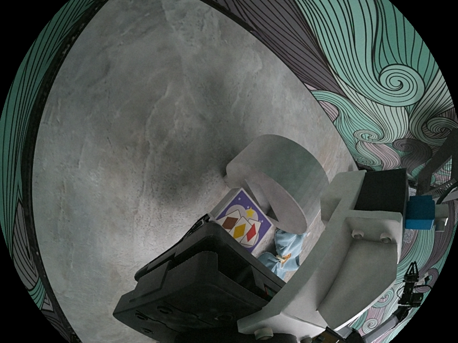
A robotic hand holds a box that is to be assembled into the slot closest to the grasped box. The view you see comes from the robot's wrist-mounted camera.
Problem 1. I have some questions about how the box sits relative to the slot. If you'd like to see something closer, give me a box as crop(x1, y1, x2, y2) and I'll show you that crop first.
crop(200, 160, 300, 260)
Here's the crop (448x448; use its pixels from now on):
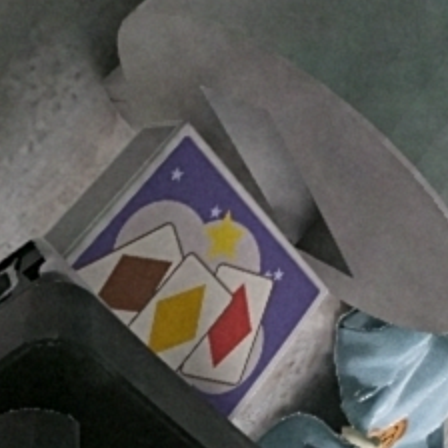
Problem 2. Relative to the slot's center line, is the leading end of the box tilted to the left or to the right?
Left
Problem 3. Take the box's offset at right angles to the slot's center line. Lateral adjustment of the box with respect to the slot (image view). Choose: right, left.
Right
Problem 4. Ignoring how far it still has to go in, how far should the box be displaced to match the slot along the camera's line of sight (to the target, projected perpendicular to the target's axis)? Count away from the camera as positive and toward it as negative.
-14 mm
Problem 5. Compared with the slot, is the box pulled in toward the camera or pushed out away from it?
Pushed out
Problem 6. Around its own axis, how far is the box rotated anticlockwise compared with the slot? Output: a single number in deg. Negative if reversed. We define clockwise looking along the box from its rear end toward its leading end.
+19
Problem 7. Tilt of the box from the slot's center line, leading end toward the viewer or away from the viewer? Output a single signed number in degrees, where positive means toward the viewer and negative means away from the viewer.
-6
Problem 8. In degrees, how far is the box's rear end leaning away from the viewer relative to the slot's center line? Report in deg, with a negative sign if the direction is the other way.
-6
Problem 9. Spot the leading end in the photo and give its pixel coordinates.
[241, 207]
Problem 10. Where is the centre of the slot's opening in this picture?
[283, 190]
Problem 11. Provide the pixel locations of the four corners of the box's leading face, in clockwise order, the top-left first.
[146, 120], [188, 116], [332, 288], [283, 278]
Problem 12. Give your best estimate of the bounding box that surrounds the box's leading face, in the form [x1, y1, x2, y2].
[146, 116, 332, 288]
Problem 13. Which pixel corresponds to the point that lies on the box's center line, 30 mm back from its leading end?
[158, 310]
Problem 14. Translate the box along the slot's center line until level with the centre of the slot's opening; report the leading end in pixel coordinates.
[255, 192]
